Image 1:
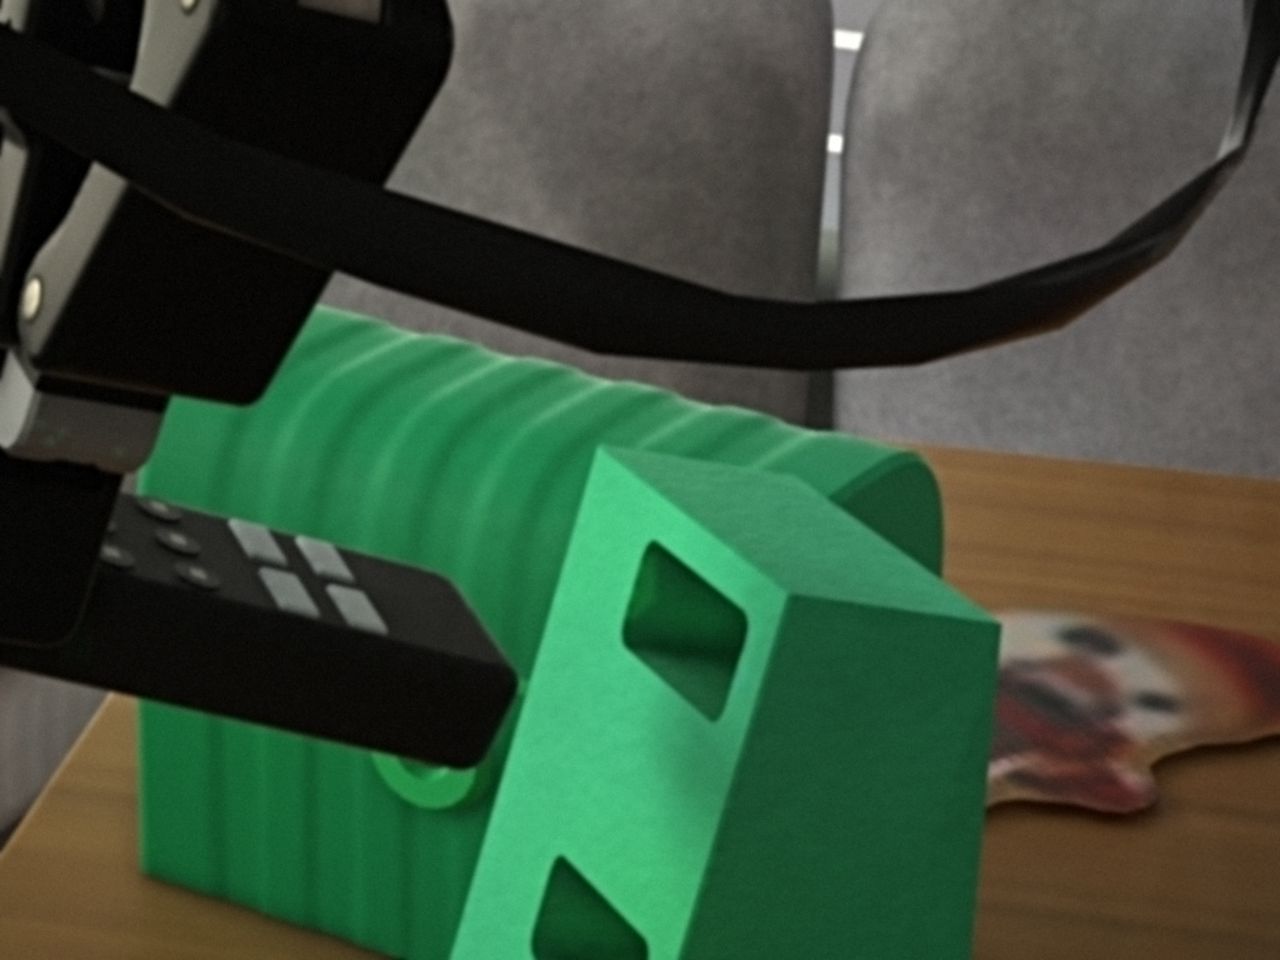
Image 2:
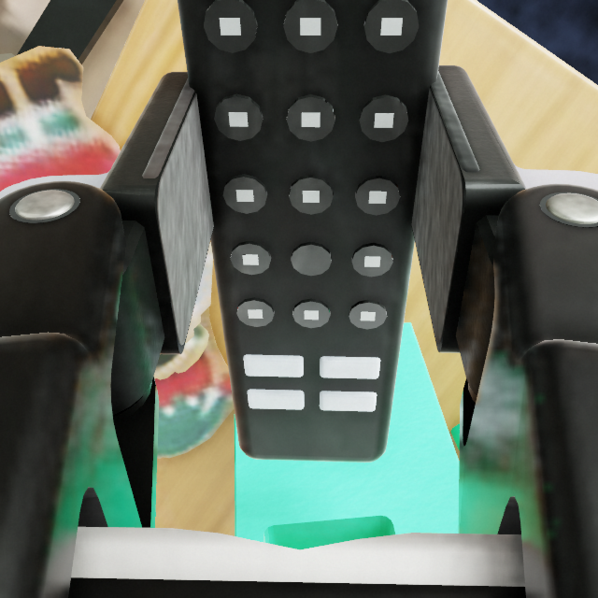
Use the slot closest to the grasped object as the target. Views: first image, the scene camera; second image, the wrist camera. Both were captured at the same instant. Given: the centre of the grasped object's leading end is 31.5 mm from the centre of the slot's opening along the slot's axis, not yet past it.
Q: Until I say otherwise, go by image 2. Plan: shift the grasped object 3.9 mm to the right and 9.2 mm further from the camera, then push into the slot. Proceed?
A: No. That move goes the wrong way. Swing the grasped object's back end 6° further from the camera, pivoting on its leading end. Roll it 7° anticlockwise, as seen from its back end. Shift the grasped object 3.9 mm to the right and 9.2 mm nearer to the camera. Then slide it straight in.
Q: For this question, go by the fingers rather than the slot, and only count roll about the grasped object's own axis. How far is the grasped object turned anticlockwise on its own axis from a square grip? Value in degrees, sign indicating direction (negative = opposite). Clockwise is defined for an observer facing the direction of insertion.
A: -1
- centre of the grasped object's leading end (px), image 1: [472, 675]
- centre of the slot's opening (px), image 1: [682, 629]
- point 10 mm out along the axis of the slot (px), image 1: [620, 620]
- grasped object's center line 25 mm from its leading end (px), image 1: [309, 635]
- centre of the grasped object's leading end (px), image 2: [313, 436]
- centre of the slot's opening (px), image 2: [331, 549]
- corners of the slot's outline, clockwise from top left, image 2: [262, 526], [391, 514], [404, 574], [265, 587]
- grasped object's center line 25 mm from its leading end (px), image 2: [312, 365]
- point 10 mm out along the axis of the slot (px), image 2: [331, 526]
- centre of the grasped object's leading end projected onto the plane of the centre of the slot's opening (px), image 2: [315, 517]
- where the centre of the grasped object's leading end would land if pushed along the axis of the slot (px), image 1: [673, 700]
